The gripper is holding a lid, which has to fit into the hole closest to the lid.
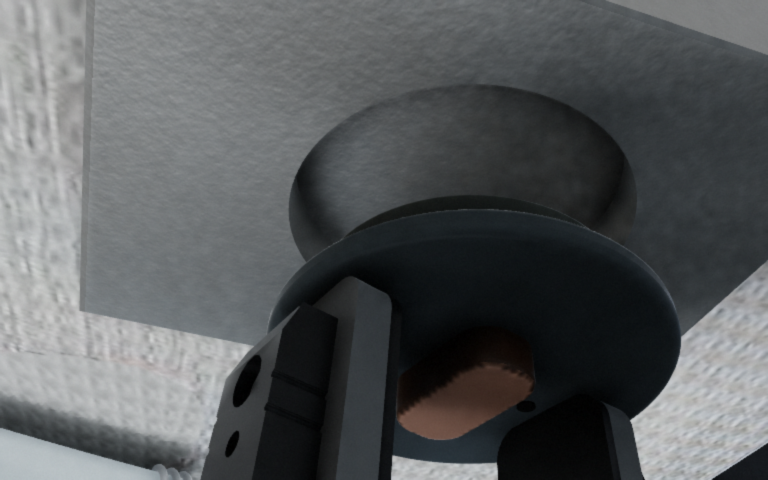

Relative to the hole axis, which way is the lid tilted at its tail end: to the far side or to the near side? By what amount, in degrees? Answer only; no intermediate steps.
near side, 2 deg
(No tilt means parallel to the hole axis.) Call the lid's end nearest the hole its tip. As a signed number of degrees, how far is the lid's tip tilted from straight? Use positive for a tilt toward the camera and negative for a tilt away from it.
-2°
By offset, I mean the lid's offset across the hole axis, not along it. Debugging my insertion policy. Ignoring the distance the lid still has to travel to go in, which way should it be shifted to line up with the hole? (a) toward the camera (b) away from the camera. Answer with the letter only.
b
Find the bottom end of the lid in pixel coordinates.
(465, 304)
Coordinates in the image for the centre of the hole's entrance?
(459, 225)
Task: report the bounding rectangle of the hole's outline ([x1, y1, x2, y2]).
[288, 84, 637, 324]
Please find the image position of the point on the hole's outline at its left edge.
(292, 234)
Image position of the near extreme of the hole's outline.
(451, 84)
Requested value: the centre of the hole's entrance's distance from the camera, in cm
13.5 cm
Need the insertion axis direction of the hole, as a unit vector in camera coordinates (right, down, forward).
[0.03, -0.74, 0.67]
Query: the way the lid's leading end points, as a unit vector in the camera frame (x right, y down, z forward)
[0.04, -0.73, 0.69]
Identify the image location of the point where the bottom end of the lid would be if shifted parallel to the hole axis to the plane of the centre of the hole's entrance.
(460, 210)
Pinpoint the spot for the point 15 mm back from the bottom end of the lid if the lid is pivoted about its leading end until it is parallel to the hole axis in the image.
(470, 386)
